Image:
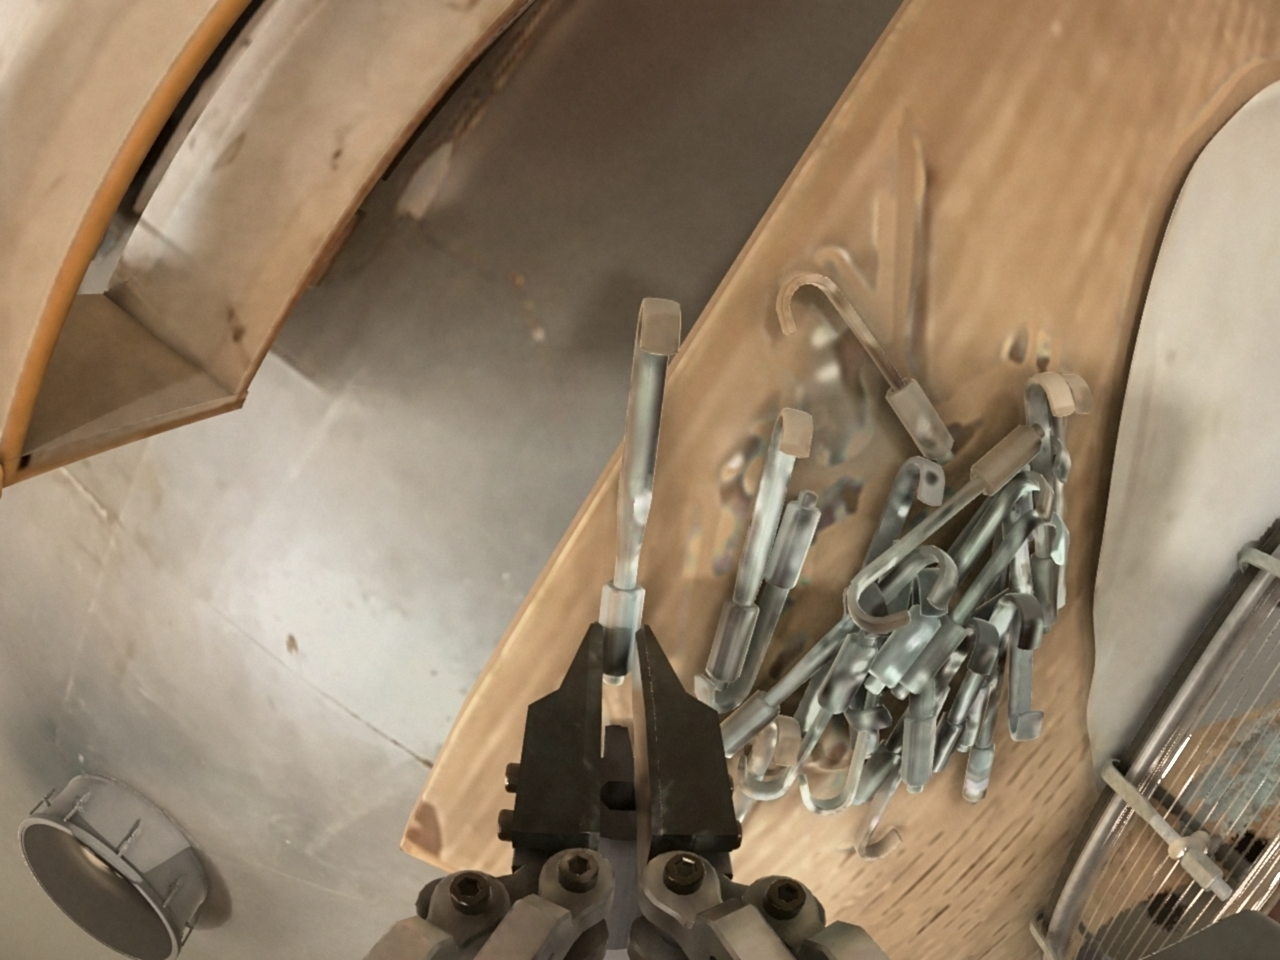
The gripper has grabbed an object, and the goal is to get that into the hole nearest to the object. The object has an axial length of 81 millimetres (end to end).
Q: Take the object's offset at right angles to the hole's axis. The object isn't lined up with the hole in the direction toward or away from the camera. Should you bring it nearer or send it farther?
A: Nearer
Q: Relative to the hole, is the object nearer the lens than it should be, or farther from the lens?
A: Farther
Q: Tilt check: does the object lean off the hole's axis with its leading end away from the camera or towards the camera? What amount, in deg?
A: 1° away
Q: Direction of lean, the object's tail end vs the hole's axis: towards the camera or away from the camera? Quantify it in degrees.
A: 1° towards
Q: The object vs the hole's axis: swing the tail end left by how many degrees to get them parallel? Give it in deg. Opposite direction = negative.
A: +1
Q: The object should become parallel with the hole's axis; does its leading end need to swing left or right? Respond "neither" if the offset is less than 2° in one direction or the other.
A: neither
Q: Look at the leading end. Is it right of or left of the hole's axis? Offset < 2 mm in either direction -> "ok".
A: left
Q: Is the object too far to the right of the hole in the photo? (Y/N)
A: N
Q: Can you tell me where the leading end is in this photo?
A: (612, 682)
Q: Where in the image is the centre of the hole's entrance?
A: (621, 795)
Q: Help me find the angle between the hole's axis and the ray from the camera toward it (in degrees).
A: 50
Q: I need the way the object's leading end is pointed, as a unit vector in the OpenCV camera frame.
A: [-0.12, 0.97, 0.23]
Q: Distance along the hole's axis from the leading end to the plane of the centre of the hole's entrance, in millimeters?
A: 25.4 mm
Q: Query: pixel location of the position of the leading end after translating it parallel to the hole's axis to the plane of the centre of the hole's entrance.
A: (603, 772)
